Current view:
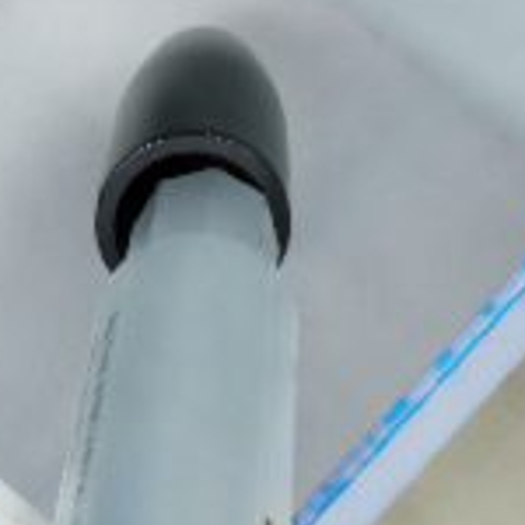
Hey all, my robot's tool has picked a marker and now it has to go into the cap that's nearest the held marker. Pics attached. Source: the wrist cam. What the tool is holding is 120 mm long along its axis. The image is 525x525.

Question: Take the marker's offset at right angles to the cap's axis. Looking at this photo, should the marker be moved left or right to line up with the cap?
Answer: It should be moved left.

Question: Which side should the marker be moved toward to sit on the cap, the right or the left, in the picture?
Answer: left

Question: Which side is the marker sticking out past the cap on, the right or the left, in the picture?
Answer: right
